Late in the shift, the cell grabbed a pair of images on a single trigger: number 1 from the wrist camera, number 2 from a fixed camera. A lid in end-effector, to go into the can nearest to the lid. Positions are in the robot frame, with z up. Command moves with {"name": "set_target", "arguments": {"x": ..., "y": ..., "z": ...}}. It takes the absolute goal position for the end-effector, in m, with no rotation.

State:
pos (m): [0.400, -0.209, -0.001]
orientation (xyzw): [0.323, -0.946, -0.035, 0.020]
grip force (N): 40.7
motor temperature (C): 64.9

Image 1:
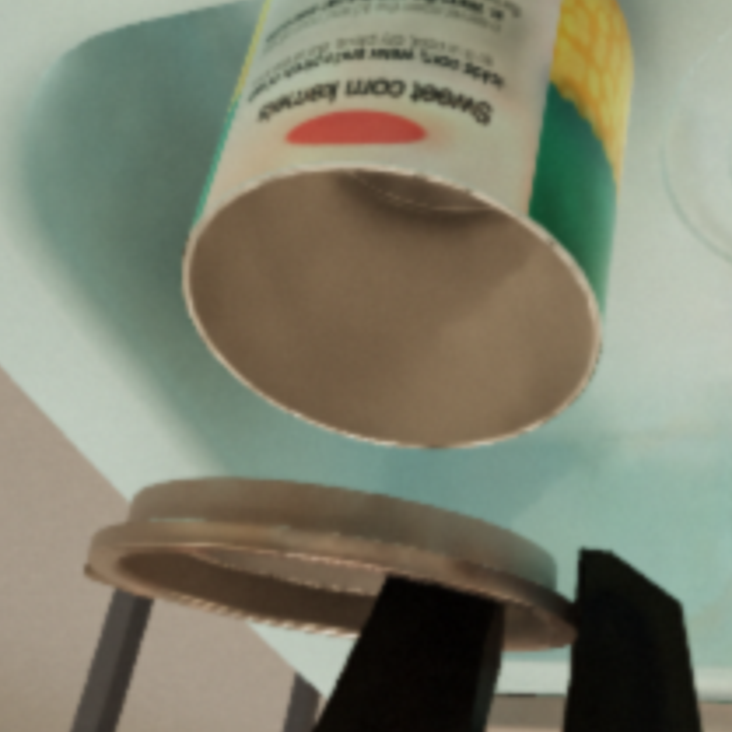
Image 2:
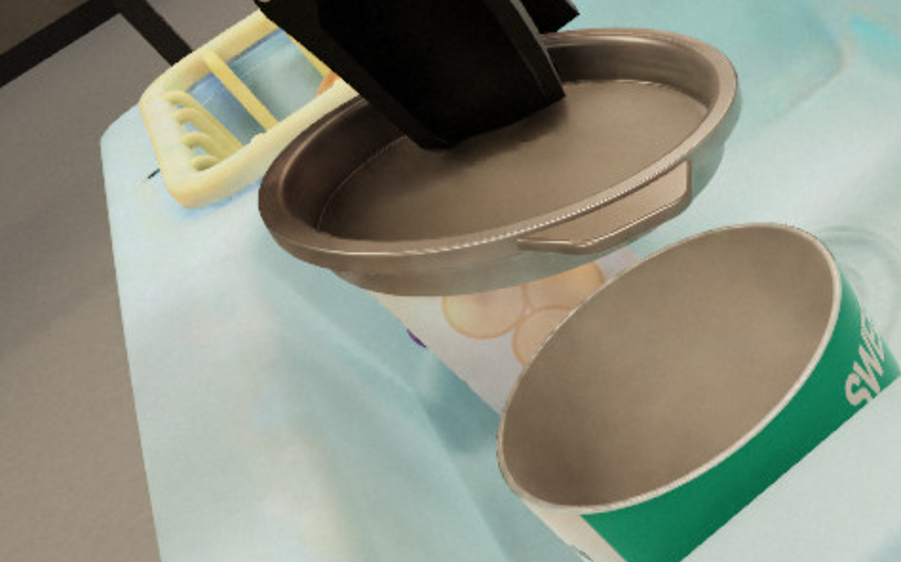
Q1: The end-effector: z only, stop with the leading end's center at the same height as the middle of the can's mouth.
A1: {"name": "set_target", "arguments": {"x": 0.400, "y": -0.209, "z": -0.036}}
